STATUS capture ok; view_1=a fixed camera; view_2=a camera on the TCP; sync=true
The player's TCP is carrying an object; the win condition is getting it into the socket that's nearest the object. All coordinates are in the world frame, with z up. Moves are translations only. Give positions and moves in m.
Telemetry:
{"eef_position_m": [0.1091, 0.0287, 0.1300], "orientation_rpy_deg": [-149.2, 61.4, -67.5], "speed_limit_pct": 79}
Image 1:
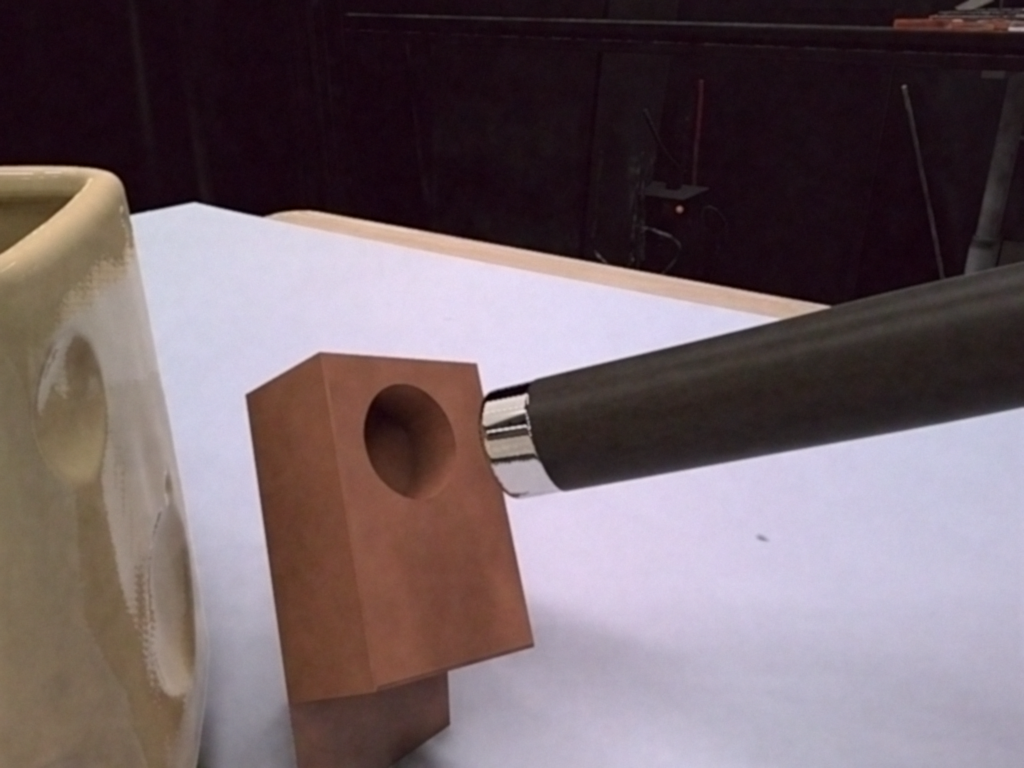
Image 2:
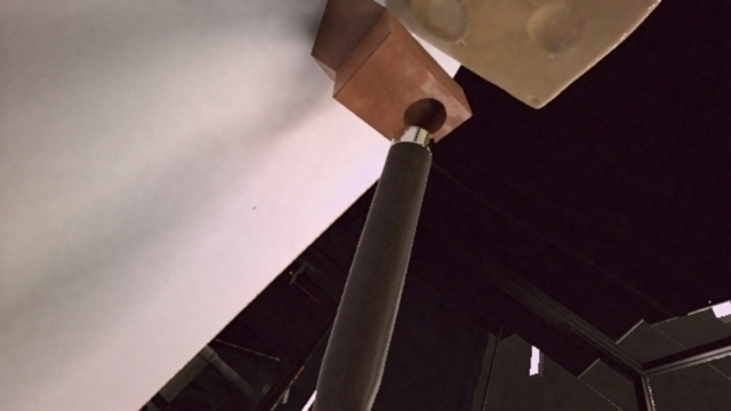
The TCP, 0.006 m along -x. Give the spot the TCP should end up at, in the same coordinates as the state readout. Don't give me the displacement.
[0.1031, 0.0287, 0.1300]
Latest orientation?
[-149.2, 61.4, -67.5]
